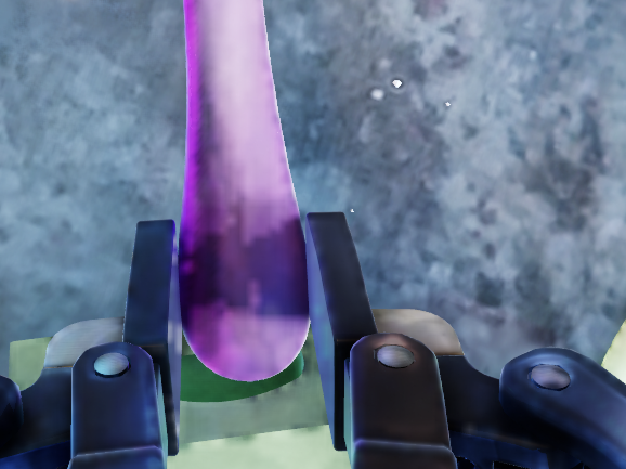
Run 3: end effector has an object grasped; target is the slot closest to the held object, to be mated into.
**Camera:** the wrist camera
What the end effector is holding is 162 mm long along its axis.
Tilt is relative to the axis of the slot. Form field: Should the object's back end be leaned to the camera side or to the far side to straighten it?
The back end should be leaned 14° to the camera side.

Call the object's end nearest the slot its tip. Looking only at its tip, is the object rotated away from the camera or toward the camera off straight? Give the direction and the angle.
Toward the camera, 14°

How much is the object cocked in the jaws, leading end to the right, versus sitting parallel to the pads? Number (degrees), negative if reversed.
2

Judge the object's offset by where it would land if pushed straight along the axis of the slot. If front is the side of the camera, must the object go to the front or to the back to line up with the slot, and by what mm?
To the back, 5.1 mm.

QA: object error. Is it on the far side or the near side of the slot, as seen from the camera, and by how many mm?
Near side, 5.1 mm

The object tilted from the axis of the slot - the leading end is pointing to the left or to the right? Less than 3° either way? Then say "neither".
neither

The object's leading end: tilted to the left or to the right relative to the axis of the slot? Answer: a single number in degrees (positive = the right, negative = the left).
0

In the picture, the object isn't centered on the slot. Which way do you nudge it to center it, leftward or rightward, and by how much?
Leftward, 4.6 mm

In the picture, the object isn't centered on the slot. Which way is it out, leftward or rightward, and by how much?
Rightward, 4.6 mm
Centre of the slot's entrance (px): [228, 374]
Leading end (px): [253, 373]
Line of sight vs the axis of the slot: 45°
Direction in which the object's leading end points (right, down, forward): [0.11, 0.95, 0.28]
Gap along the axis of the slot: 4.9 mm
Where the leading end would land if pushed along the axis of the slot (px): [254, 393]
